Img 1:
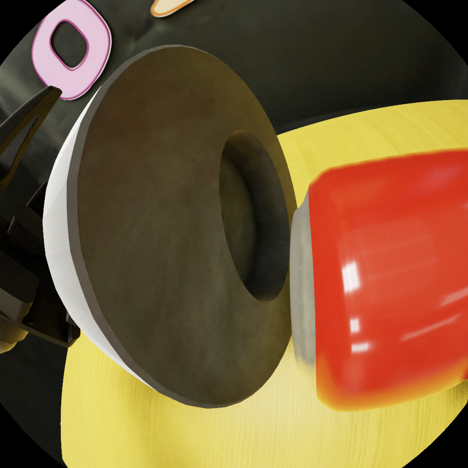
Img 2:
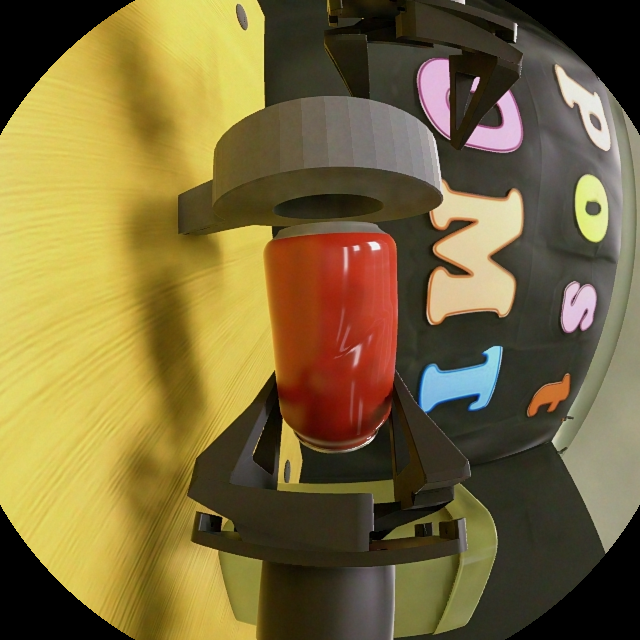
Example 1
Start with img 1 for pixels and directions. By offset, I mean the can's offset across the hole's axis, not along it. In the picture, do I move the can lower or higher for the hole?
Move it higher in the picture.
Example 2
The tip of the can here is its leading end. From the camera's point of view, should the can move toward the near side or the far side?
Toward the far side.
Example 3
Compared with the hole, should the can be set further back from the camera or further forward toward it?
Further back
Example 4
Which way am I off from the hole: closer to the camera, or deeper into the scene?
Closer to the camera.
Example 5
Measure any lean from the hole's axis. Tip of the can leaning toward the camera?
Yes
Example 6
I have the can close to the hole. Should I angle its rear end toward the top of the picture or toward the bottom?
Bottom
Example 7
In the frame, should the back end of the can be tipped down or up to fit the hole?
down
